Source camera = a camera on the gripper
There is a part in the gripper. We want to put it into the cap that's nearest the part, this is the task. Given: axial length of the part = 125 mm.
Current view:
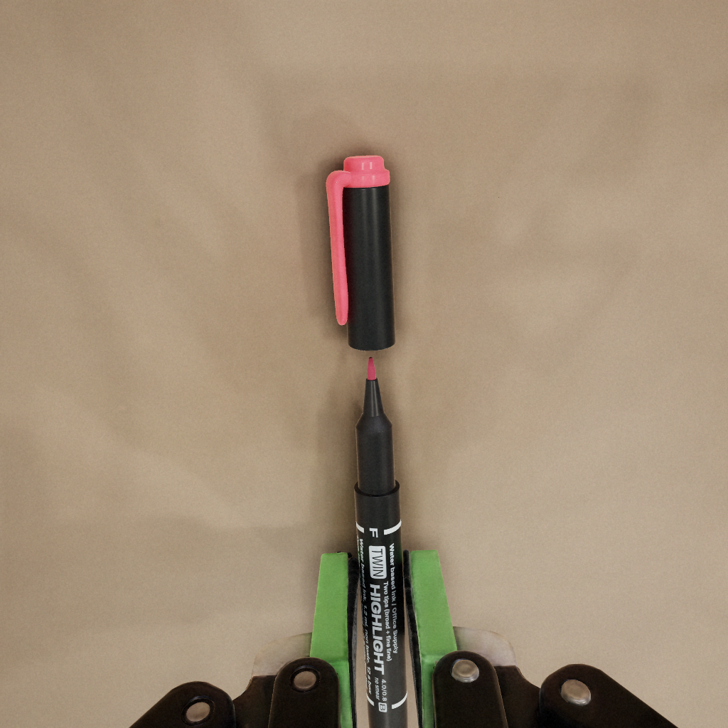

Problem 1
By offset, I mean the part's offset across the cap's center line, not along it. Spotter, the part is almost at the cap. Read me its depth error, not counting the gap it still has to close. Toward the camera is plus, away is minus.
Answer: +2.6 mm
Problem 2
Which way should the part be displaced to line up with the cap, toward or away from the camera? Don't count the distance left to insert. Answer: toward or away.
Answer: away
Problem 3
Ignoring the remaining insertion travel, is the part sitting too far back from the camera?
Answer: No.
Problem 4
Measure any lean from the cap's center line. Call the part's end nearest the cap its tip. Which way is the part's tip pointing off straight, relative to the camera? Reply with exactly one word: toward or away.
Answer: away
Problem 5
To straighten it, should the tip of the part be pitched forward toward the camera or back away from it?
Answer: The tip should be pitched forward toward the camera.
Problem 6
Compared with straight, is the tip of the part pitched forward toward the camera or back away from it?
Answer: The tip is pitched back away from the camera.
